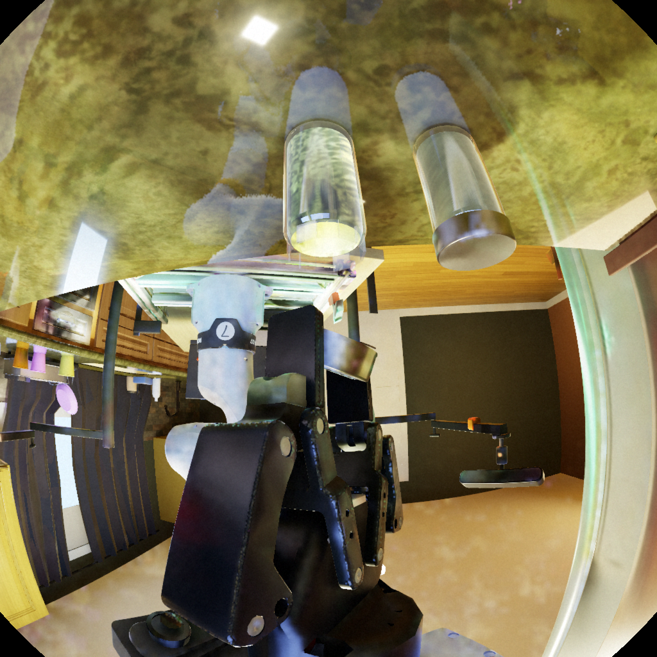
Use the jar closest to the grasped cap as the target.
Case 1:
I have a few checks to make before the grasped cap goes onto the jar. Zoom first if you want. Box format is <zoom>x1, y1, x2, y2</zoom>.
<zoom>220, 160, 460, 400</zoom>
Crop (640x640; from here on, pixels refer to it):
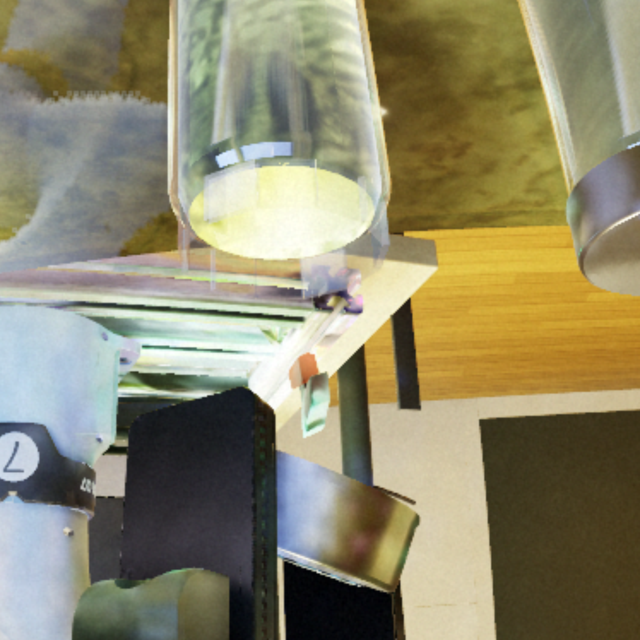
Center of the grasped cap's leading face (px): (292, 475)
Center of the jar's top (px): (283, 257)
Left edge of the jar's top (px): (177, 262)
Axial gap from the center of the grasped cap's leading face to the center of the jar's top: 41.6 mm
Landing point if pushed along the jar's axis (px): (283, 253)
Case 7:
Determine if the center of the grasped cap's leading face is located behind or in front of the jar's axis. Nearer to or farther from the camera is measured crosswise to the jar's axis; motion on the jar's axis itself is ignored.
In front
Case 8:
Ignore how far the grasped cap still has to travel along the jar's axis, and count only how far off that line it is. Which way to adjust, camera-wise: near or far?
Far.
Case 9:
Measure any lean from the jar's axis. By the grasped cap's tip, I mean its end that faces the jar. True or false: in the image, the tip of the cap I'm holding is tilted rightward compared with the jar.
True
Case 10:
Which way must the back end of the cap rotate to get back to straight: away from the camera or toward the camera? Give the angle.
Toward the camera, 4.4°
